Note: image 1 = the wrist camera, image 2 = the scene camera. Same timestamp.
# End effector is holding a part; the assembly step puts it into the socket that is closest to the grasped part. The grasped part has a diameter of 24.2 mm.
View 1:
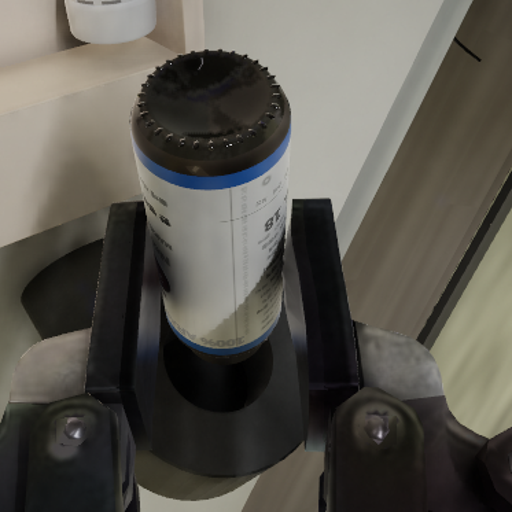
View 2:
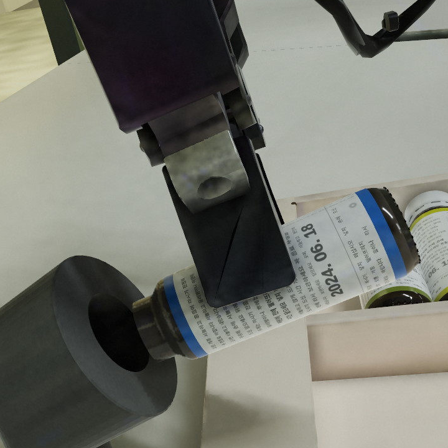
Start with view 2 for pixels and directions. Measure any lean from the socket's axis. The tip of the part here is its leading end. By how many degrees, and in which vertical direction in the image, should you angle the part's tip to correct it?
8.5° down

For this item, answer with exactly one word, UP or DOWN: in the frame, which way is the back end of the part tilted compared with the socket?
DOWN

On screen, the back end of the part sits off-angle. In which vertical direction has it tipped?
Down

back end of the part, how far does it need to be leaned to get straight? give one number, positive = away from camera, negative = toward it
-14.6°

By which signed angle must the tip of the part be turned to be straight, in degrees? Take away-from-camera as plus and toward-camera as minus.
+14.6°

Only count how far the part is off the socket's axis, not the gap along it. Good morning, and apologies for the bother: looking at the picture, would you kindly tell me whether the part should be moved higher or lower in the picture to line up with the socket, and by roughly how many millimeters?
Higher, by 4 mm
